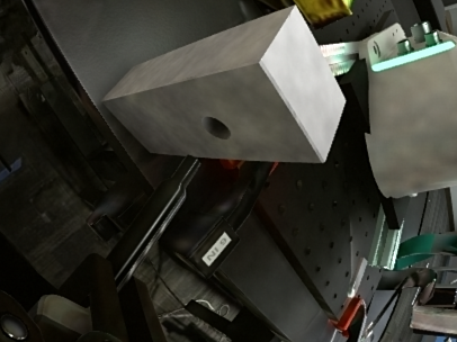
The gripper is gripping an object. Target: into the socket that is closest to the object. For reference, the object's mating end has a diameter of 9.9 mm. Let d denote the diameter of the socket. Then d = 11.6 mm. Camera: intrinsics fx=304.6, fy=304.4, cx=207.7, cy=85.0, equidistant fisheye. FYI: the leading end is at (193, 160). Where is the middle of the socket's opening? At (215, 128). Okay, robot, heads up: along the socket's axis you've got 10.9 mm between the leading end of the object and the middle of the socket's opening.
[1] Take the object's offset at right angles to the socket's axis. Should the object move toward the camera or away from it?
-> toward

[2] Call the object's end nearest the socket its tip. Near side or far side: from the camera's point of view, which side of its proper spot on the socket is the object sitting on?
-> Far side
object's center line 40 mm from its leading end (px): (127, 255)
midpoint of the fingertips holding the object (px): (101, 286)
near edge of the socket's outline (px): (220, 121)
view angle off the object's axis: 70 deg
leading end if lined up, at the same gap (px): (199, 152)
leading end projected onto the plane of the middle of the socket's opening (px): (209, 136)
